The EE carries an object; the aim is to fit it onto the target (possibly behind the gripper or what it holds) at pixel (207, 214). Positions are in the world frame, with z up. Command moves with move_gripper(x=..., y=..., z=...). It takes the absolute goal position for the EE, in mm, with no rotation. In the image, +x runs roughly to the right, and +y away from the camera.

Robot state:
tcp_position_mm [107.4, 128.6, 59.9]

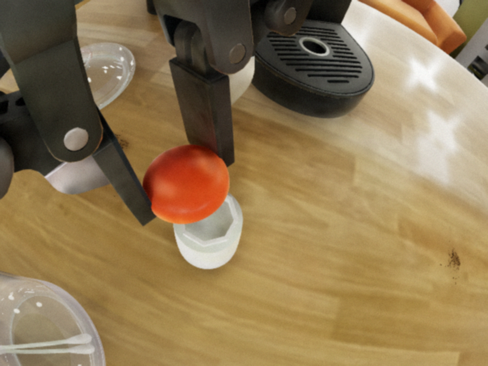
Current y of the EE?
128.6 mm
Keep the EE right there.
move_gripper(x=107.4, y=128.6, z=59.9)
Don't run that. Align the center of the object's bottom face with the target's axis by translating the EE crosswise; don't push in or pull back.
move_gripper(x=114.2, y=122.2, z=59.9)
